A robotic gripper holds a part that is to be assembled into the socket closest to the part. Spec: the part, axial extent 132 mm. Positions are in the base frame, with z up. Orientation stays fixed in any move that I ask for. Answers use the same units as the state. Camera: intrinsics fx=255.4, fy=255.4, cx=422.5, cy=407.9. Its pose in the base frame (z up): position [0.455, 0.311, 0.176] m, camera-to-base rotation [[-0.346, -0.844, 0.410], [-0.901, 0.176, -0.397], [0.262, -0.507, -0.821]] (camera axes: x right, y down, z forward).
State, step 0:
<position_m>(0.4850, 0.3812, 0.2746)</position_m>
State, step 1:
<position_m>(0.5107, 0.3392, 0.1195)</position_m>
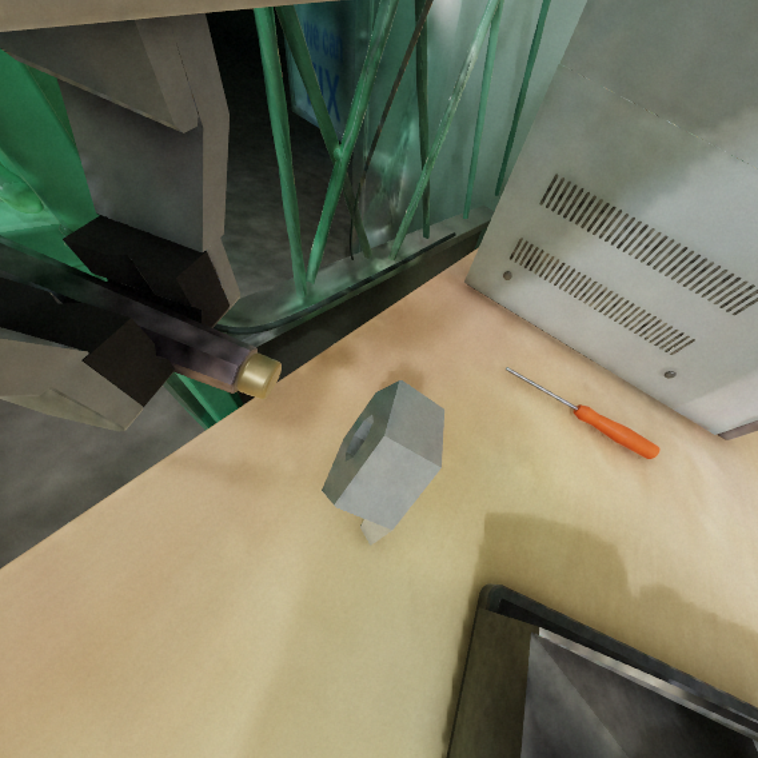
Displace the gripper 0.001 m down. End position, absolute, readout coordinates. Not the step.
(0.5107, 0.3392, 0.1185)
